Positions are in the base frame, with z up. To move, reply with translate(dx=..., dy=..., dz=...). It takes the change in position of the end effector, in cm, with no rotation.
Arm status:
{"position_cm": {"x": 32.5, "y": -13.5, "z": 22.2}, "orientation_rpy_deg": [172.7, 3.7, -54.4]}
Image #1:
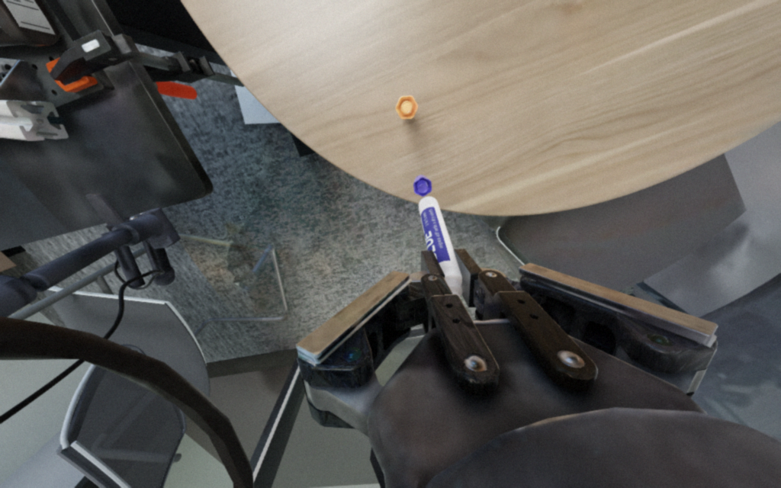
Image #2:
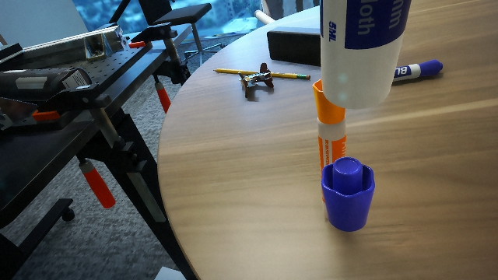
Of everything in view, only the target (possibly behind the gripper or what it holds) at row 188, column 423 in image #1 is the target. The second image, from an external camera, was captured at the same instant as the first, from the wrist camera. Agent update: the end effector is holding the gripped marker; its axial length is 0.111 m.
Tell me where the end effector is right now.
{"x": 32.5, "y": -13.5, "z": 22.2}
